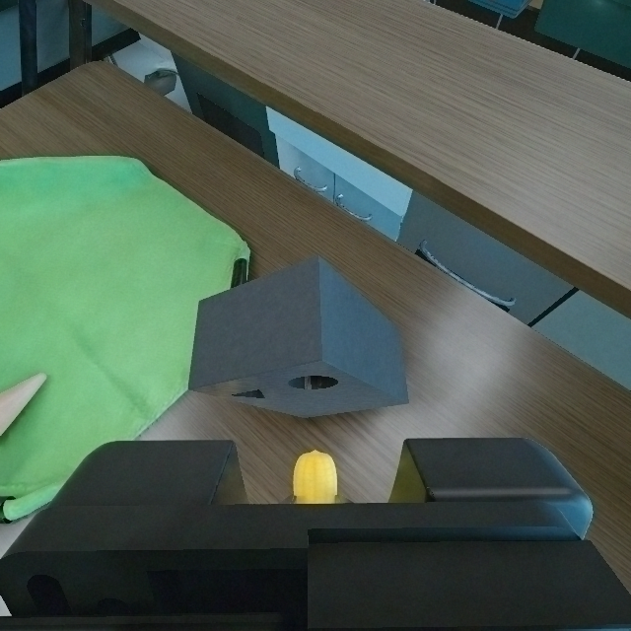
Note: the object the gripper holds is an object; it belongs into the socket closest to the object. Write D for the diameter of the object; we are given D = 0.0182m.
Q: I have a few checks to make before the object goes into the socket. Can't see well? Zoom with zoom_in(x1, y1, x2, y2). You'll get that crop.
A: zoom_in(190, 290, 420, 520)
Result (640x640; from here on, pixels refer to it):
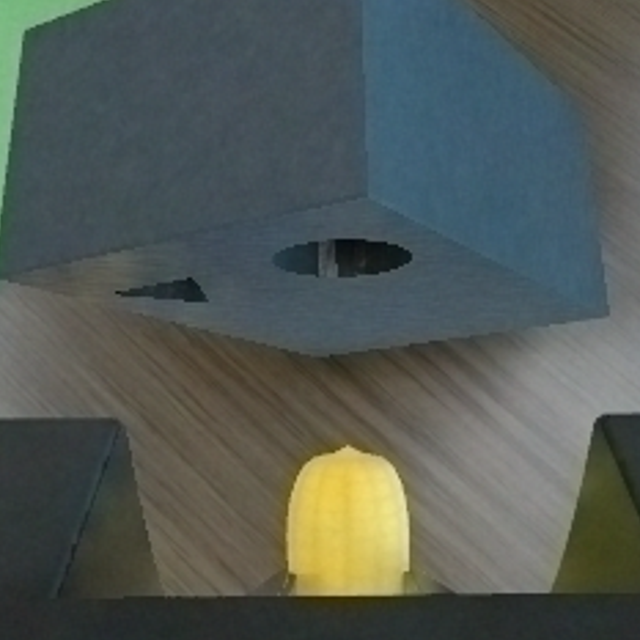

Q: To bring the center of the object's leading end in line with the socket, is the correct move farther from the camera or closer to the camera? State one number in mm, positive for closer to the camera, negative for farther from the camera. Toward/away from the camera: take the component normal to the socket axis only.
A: 2.8

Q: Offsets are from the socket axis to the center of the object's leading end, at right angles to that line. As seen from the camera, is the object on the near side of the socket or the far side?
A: far

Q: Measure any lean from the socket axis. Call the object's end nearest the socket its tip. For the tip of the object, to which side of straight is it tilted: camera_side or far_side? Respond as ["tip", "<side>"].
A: ["tip", "camera_side"]

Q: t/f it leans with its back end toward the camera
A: false

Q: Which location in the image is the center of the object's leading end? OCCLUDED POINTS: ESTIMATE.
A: (347, 445)

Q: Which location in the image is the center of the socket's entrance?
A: (342, 259)

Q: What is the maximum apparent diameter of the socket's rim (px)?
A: 140

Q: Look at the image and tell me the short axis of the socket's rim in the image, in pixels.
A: 37

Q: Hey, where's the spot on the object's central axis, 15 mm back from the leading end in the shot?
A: (348, 552)

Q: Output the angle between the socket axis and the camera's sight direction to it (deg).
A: 75.0

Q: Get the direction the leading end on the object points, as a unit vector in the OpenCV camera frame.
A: [-0.01, -0.97, 0.23]

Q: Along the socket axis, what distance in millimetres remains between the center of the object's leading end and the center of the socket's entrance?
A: 28.0 mm

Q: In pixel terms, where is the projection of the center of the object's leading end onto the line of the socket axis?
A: (346, 443)

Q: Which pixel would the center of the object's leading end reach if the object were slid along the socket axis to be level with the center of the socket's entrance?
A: (342, 263)

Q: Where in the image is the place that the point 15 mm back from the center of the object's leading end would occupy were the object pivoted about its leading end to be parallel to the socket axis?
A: (349, 555)
